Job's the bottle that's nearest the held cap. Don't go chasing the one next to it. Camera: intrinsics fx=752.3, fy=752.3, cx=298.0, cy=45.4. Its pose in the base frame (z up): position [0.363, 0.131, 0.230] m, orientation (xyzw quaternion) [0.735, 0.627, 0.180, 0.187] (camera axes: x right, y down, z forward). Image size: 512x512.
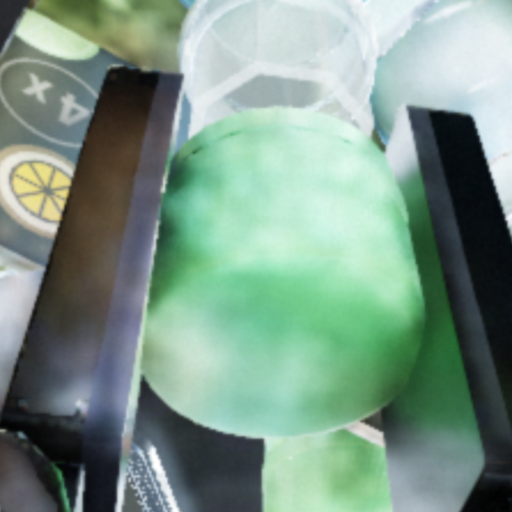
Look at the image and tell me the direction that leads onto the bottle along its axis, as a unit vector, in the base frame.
[0.00, 0.00, -1.00]
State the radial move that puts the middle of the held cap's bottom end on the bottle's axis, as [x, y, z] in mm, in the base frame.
[-4.2, 0.8, 0.0]
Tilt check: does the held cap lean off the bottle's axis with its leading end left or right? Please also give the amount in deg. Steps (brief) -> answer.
Leading end at (278, 203)
10 mm back along its center line: (279, 276)
If it were straight, that would be at (279, 276)
The difference has a component of 0.4 px right
At about 10.68 px/mm, that's 0.4 / 10.68 = 0.0 mm
Its rear end leans asin(0.0 / 10) = 0° that way
Answer: 0°
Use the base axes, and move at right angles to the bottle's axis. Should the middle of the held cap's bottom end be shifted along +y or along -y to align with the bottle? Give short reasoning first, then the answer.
Move right ≈ 0.1 mm, along [0.15, 0.99, 0.00]
Move to the far side ≈ -4.3 mm, along [0.99, -0.15, 0.00]
y: 0.1 × 0.99 + -4.3 × -0.15 = 0.7 mm
Answer: +y
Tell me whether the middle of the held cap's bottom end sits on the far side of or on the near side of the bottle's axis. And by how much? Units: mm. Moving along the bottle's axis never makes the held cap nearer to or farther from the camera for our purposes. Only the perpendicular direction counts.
far side, 4.3 mm
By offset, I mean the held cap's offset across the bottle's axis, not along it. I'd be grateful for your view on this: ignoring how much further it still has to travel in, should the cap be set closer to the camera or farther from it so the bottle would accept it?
closer
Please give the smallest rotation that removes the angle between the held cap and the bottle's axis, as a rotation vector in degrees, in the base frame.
[0, 0, 0]
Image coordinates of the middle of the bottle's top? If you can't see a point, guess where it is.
(278, 142)
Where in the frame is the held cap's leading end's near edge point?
(277, 105)
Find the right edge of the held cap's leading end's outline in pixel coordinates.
(397, 201)
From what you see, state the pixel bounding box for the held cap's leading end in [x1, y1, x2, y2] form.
[158, 105, 396, 287]
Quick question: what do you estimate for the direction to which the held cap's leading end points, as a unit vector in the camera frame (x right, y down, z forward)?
[-0.03, -0.50, 0.86]
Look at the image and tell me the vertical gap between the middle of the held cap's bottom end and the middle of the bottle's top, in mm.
4.9 mm
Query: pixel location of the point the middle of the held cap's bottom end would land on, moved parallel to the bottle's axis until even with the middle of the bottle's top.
(278, 173)
